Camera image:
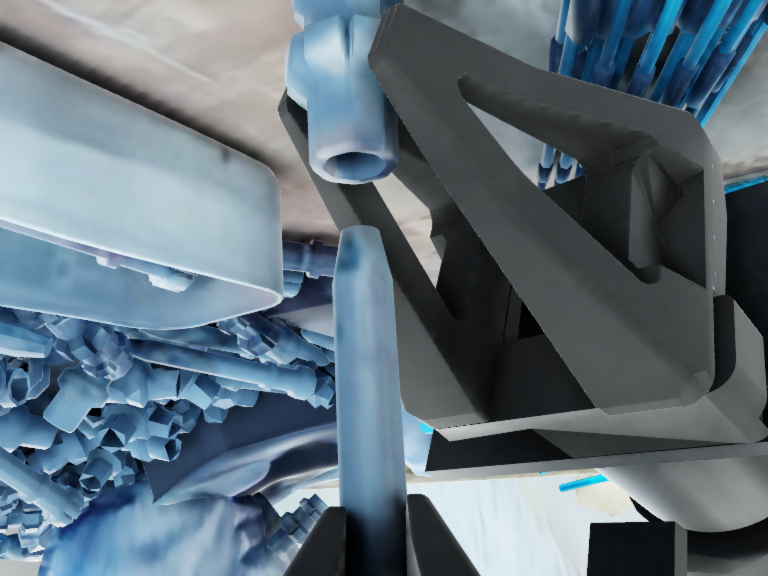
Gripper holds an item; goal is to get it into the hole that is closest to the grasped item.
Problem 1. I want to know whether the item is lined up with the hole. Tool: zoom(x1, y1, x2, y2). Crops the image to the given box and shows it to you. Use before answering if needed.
zoom(90, 10, 520, 440)
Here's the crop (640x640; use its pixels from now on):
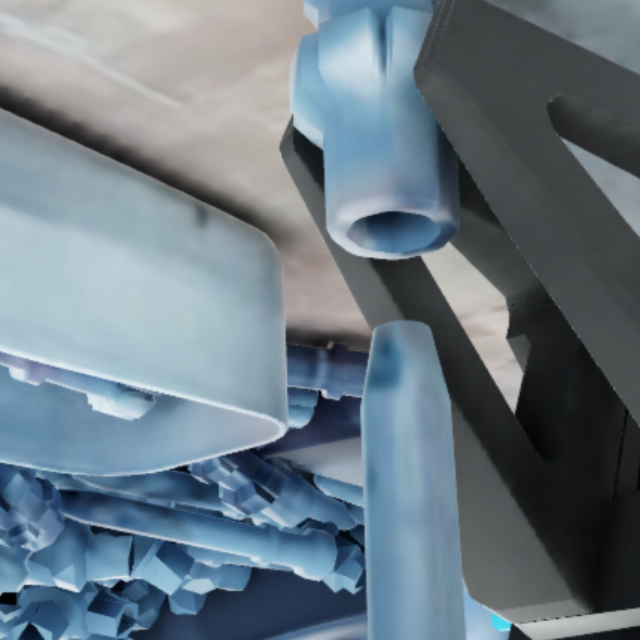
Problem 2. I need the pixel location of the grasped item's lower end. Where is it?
(401, 330)
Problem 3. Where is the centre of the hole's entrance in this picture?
(394, 232)
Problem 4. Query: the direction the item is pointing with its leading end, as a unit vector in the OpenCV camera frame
[-0.06, -0.96, 0.28]
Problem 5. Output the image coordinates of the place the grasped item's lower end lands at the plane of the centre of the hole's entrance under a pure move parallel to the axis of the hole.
(398, 258)
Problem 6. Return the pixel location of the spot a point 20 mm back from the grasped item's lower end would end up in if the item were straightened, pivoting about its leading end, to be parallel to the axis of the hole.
(409, 497)
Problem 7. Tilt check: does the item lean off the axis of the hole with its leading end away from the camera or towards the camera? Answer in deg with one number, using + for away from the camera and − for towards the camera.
0
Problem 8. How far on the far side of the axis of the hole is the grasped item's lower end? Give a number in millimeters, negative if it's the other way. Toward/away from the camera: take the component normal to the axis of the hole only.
+7.0
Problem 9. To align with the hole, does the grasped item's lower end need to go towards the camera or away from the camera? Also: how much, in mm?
7.0 mm towards
